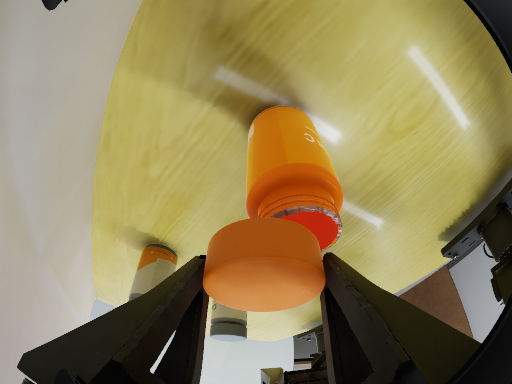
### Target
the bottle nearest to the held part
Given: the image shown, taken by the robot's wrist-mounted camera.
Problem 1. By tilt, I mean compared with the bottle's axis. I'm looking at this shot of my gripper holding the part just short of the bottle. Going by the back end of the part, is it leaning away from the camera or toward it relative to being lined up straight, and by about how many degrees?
Toward the camera, 3°
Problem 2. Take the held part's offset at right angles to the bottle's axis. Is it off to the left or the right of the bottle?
left
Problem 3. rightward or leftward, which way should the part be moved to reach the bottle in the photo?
rightward
